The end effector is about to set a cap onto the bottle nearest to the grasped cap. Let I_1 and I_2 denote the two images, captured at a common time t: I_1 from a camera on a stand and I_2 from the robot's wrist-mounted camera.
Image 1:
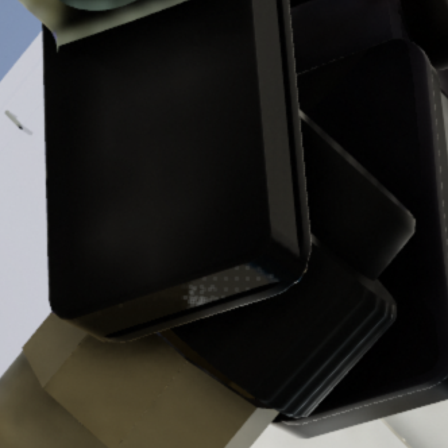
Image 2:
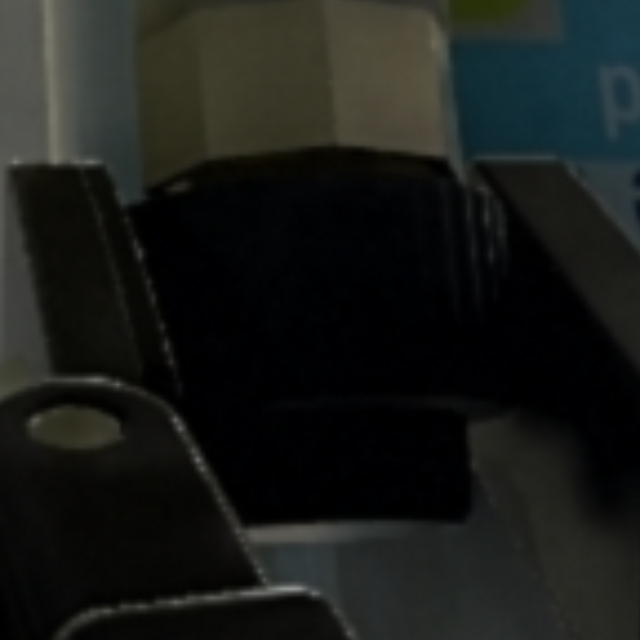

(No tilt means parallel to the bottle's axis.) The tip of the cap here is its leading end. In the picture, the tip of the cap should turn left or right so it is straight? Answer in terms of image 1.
right
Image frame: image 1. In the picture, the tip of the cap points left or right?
left
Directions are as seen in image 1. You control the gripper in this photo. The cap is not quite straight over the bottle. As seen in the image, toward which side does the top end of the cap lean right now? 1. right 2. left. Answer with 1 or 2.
1
